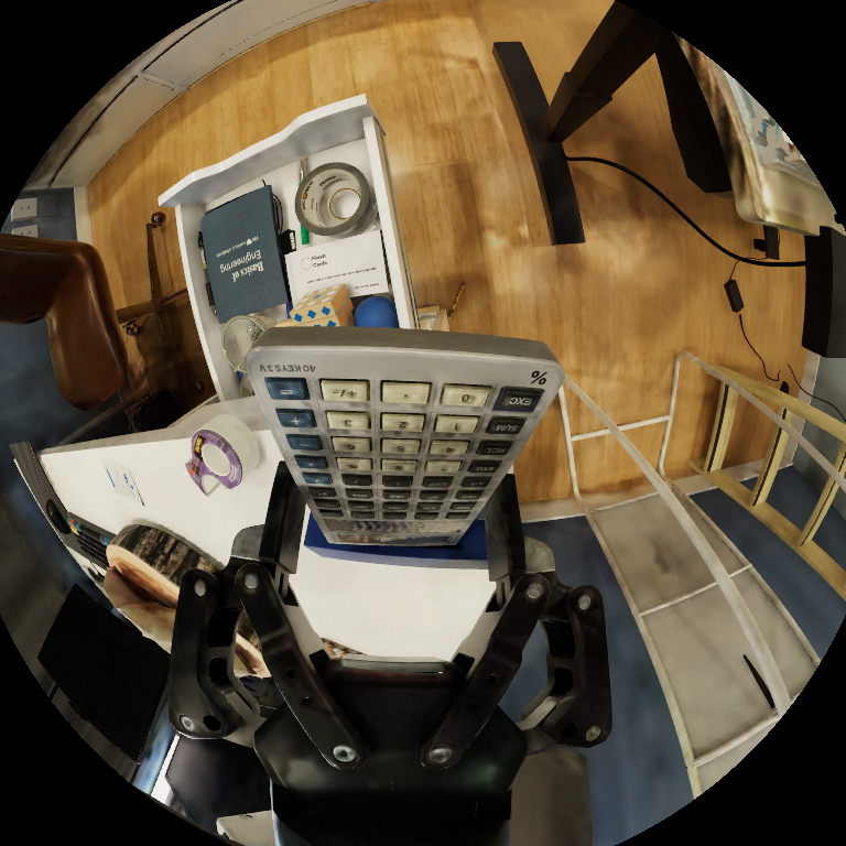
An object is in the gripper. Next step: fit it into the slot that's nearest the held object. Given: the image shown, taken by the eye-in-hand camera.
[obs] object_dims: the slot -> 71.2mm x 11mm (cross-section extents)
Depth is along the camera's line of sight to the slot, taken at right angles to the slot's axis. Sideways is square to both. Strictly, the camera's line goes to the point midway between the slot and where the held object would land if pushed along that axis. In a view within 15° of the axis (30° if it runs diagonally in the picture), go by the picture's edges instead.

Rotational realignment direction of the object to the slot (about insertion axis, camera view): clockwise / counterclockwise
clockwise
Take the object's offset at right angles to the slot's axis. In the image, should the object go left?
No
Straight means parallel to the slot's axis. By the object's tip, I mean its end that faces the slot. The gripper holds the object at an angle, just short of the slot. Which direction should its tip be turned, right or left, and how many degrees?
Right, 9.0 degrees
